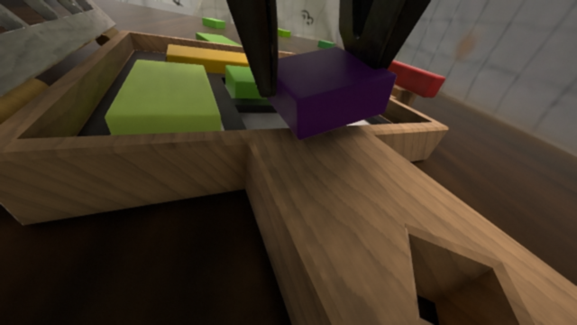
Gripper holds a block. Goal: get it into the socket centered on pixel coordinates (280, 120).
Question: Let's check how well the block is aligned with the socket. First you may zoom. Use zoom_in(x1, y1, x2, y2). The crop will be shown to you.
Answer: zoom_in(130, 0, 450, 320)
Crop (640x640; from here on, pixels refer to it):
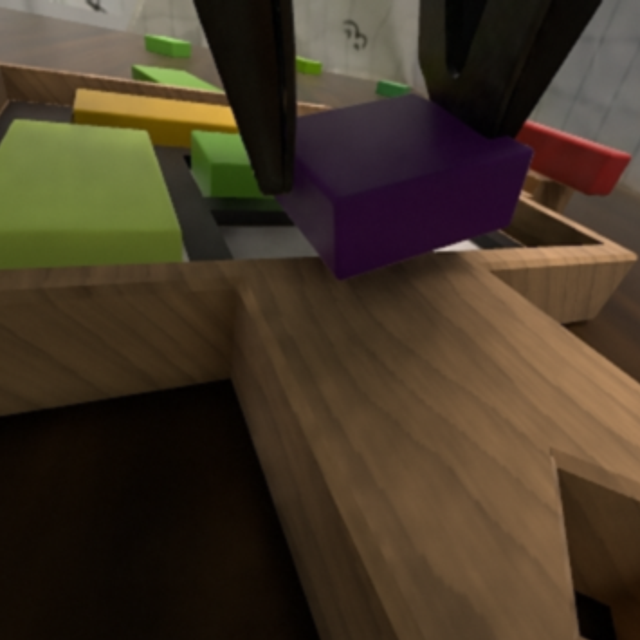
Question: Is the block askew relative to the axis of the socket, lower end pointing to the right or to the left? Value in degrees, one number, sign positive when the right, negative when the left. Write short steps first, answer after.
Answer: Lower end at [379, 208]
10 mm back along its center line: [383, 142]
If it were straight, that would be at [398, 140]
The difference has a component of 14.8 px to the left
At about 7.18 px/mm, that's 14.8 / 7.18 = 2.1 mm
Its top leans asin(2.1 / 10) = 12° that way, so its lower end points to the right
Answer: 12
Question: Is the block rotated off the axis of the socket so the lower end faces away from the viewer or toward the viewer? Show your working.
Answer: If it were straight, the block would be seen about 72° from end-on
It's seen about 61° from end-on
Its top leans 72 - 61 = 11° toward the viewer, so its lower end points away from the viewer
Answer: Away
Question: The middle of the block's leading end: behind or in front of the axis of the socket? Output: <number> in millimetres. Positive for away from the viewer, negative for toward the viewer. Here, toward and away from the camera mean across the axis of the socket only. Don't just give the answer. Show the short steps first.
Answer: Lower end at [379, 208], socket at [300, 241]
Gap along the axis ≈ 13.5 mm
Pushed straight in, it lands at [358, 283]
Its miss has a component of 28.1 px toward the viewer
Scale that way ≈ 2.46 px/mm
Offset = 28.1 / 2.46 = 11.4 mm
Answer: -11.4
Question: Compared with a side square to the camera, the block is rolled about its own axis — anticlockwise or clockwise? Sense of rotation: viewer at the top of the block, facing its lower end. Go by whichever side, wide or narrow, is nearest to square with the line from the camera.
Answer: Anticlockwise
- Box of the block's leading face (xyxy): [268, 158, 511, 284]
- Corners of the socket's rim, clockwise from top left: [208, 209], [335, 211], [402, 276], [247, 287]
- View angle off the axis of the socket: 65 deg
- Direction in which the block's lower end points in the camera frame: [0.05, 0.70, 0.71]
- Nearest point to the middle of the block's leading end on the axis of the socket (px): [311, 172]
